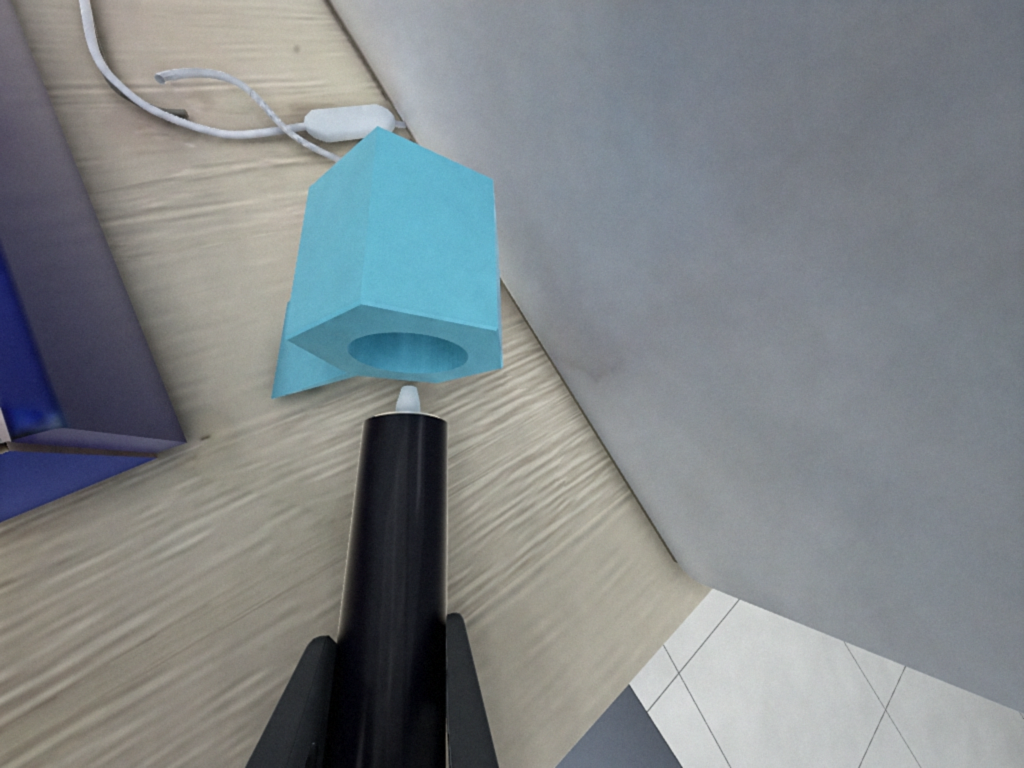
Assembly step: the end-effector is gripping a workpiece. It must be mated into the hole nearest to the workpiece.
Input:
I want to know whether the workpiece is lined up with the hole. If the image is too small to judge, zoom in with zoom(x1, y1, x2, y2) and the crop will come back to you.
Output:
zoom(150, 250, 630, 730)
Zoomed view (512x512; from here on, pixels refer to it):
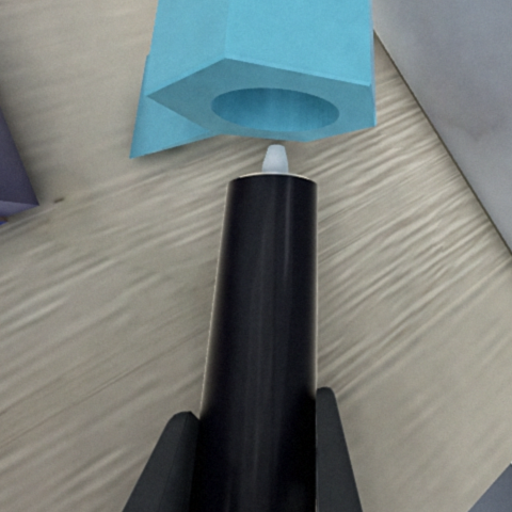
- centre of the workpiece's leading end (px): (276, 147)
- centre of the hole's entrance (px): (278, 113)
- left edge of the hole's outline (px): (211, 108)
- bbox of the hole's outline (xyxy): [210, 88, 339, 131]
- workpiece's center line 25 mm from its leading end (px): (271, 235)
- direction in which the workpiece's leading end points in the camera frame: [-0.08, -0.92, 0.39]
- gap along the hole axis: 3.2 mm
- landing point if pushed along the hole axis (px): (277, 137)
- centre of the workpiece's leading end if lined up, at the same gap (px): (278, 126)
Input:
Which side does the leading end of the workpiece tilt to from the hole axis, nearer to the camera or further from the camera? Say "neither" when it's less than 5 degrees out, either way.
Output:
further
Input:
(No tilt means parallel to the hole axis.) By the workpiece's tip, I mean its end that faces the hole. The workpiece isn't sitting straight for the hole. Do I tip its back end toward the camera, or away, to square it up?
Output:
Away
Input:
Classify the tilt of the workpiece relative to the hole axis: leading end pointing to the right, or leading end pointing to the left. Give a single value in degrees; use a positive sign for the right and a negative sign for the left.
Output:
+0.6
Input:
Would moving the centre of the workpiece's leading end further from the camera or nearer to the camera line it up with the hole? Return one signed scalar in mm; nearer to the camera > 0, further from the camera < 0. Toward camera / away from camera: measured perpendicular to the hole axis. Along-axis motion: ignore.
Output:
+20.1
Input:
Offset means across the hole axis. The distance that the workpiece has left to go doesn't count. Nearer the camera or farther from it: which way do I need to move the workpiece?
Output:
Nearer the camera.
